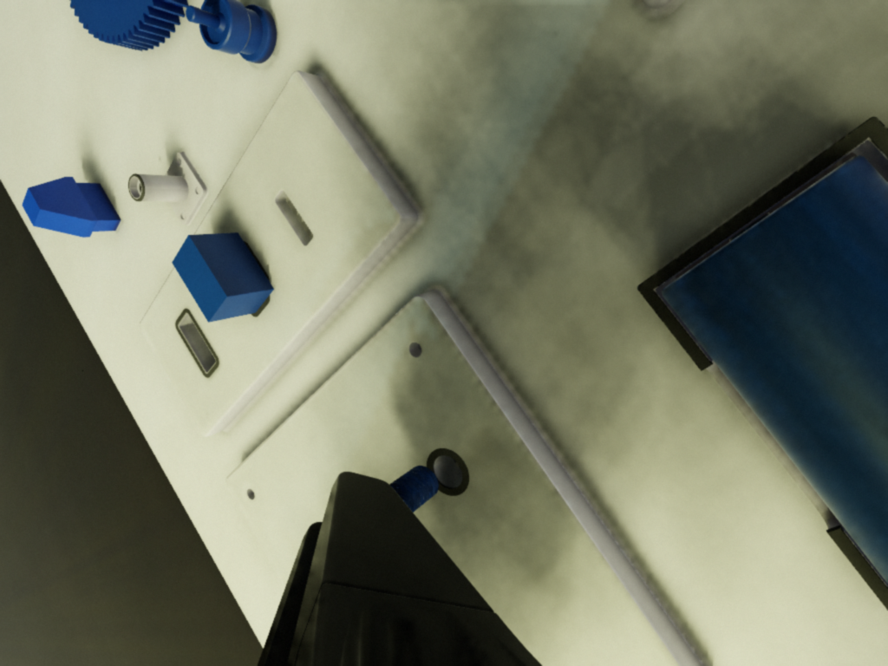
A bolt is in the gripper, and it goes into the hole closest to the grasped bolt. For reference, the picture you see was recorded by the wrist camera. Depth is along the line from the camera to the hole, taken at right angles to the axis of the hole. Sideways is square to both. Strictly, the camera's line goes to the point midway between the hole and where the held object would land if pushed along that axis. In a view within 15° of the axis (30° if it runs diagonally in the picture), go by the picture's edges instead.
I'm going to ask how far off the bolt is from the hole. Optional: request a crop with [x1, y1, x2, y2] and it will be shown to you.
[380, 400, 500, 520]
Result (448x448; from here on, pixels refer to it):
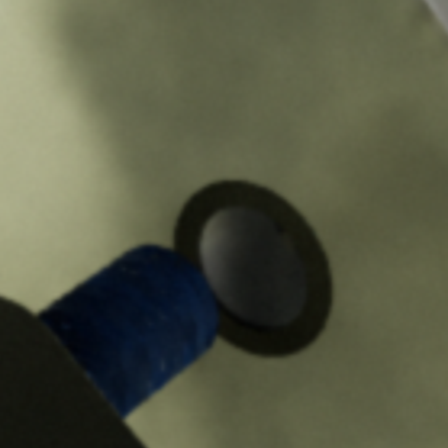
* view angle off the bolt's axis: 42°
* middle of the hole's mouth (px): (250, 269)
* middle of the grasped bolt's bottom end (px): (165, 301)
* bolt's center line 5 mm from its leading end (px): (122, 334)
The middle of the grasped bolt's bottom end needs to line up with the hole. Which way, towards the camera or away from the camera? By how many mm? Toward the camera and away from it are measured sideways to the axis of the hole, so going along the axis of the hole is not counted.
towards, 0.3 mm
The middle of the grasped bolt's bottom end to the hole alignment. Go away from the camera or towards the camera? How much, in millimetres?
towards, 0.3 mm
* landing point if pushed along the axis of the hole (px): (232, 251)
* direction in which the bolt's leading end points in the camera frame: [0.52, -0.18, 0.84]
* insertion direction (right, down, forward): [0.52, -0.19, 0.83]
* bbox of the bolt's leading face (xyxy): [114, 241, 219, 361]
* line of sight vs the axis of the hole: 40°
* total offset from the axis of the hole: 1.7 mm
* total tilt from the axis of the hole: 1°
